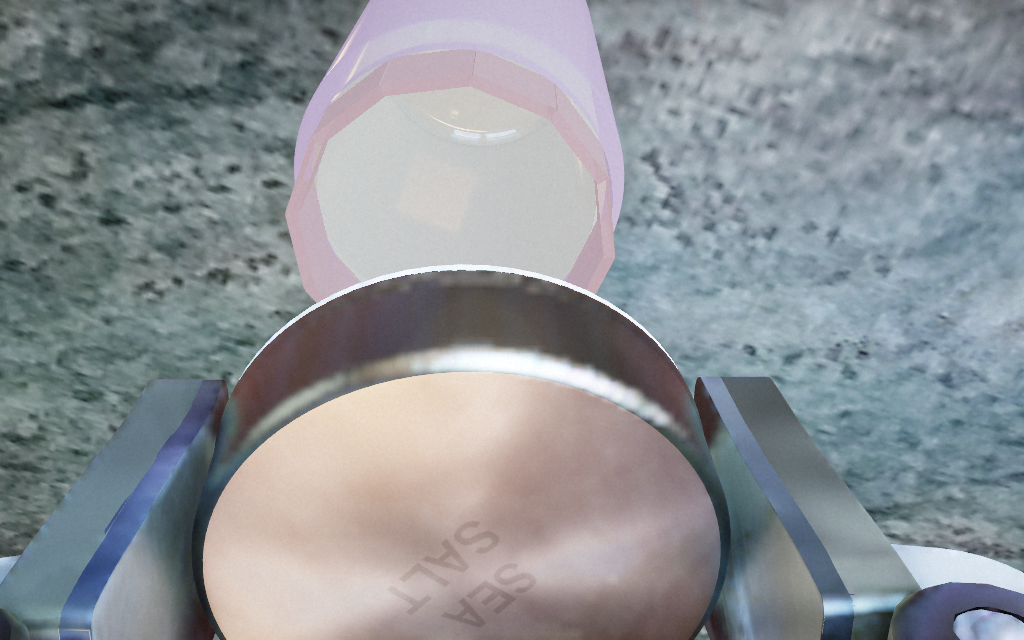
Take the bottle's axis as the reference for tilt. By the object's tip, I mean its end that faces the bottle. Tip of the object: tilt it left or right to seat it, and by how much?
Right by 4°

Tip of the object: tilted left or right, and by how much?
Left by 4°

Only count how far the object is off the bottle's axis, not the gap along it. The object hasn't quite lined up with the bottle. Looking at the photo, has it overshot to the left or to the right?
It has overshot to the right.

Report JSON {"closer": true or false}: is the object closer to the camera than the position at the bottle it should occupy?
{"closer": false}

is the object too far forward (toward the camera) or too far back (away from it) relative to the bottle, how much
too far back, 8.7 mm

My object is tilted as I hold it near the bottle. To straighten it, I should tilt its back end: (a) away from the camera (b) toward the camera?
b
